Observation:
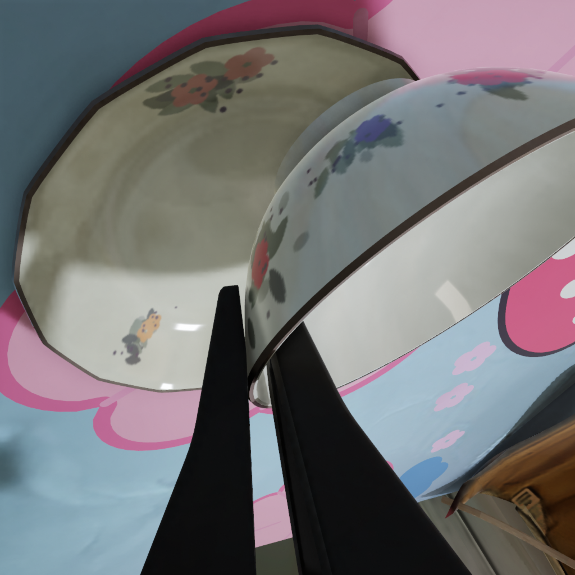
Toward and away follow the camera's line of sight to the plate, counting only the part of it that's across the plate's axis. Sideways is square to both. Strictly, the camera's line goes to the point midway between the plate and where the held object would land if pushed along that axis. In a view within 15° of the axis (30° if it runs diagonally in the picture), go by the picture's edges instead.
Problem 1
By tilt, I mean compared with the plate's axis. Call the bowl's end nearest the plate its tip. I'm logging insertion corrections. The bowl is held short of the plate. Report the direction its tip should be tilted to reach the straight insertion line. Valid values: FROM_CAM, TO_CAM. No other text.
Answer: FROM_CAM

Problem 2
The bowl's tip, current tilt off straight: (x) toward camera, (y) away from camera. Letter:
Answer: x

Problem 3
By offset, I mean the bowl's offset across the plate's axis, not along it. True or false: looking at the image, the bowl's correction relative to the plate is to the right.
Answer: False

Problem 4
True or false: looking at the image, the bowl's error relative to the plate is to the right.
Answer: True

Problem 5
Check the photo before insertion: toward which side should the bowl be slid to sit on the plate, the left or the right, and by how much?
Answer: The left, 32 mm

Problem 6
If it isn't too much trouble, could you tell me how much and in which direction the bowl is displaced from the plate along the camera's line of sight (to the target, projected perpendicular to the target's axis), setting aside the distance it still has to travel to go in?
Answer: 18 mm toward the camera

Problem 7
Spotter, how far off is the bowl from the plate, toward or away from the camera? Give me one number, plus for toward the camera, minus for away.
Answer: +18 mm
